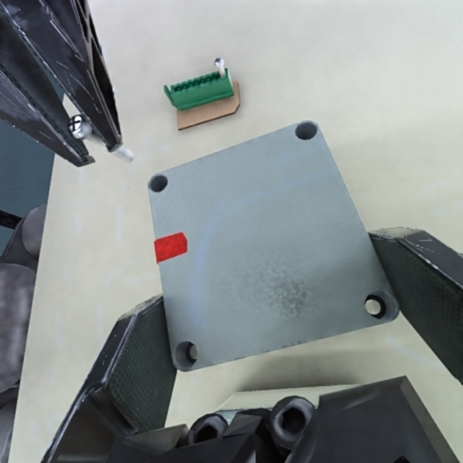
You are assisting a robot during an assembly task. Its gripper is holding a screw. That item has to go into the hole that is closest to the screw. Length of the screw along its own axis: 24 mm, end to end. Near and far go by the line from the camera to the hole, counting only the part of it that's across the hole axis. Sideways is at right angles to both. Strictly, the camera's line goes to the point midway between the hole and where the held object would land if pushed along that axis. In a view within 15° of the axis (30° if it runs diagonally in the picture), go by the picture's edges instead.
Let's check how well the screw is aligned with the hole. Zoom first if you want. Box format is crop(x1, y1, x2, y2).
crop(60, 80, 230, 250)
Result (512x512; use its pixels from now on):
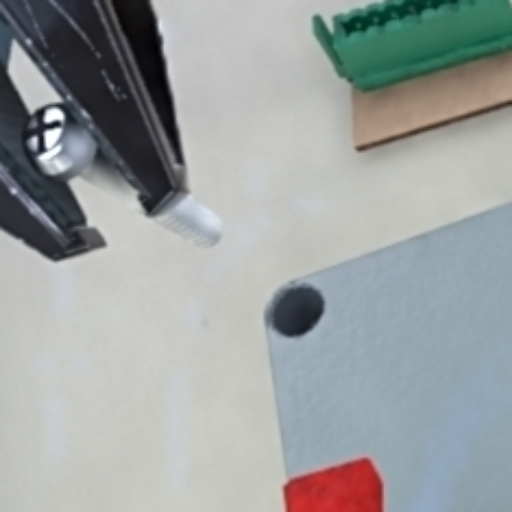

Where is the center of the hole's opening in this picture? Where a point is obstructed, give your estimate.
(296, 310)

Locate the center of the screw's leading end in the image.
(211, 233)

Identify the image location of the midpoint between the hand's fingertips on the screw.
(128, 232)

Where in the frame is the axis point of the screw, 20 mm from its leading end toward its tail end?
(76, 151)

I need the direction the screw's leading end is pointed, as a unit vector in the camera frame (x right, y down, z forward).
[0.29, 0.13, 0.95]

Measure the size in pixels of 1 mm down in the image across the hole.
7.2

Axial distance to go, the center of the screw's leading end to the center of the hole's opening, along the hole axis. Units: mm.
20.6 mm

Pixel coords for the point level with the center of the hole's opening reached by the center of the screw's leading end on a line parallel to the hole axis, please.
(298, 312)

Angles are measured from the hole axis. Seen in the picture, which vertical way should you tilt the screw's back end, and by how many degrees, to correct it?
Up, 8°

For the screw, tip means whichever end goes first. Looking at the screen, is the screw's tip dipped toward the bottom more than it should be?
No
